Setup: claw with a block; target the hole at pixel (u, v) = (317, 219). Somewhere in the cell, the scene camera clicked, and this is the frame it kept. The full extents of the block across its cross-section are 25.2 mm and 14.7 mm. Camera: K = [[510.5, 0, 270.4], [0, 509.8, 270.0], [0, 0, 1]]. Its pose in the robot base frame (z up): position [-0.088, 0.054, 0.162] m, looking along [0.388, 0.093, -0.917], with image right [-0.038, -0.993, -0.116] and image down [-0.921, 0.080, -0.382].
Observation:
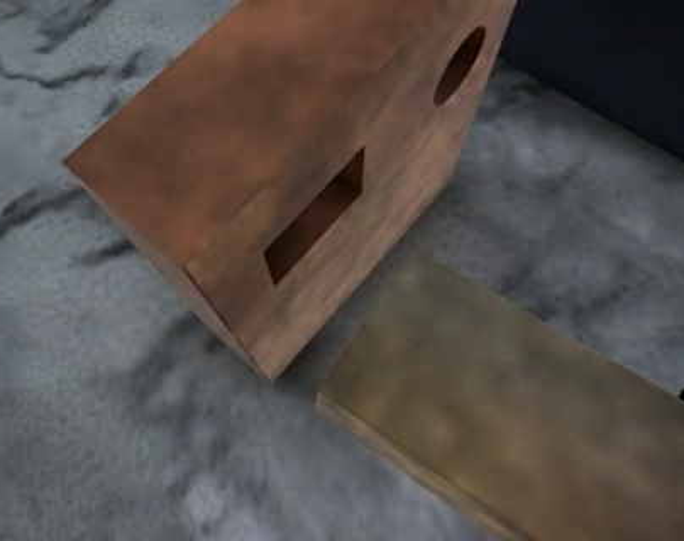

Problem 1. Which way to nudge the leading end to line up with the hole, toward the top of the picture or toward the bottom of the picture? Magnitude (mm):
10.4 mm up
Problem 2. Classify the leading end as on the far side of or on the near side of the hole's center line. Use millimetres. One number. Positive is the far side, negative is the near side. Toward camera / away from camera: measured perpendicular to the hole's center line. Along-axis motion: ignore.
-18.6
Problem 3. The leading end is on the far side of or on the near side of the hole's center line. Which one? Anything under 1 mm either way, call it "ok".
Near side
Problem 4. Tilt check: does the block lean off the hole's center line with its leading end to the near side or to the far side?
Near side
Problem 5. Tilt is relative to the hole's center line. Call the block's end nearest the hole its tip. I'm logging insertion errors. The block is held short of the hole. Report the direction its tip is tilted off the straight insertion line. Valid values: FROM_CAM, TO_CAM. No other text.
TO_CAM
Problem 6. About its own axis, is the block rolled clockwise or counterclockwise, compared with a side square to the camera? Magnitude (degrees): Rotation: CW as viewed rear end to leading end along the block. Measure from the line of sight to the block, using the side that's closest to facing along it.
19° clockwise
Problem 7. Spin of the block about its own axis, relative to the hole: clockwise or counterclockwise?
Clockwise
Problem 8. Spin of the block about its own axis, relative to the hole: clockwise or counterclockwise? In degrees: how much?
5° clockwise
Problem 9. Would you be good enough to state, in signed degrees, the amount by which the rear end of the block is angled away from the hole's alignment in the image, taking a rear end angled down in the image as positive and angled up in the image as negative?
-6°
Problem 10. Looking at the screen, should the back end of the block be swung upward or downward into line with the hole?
downward
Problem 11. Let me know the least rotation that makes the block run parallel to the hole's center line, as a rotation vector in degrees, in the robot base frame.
[-1, 1, -7]
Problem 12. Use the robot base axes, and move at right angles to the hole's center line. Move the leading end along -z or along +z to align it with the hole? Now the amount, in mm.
14.5 mm -z
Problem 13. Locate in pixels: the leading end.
[362, 330]
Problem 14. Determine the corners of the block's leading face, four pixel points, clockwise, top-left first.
[414, 246], [396, 286], [313, 409], [317, 389]
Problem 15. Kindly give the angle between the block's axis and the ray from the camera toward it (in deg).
86
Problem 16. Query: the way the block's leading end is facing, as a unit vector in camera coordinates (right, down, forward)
[-0.81, -0.52, 0.28]
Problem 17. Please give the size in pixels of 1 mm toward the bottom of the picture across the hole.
5.1
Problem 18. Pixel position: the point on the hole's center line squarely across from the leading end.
[412, 289]
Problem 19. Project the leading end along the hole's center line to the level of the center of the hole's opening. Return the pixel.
[252, 243]
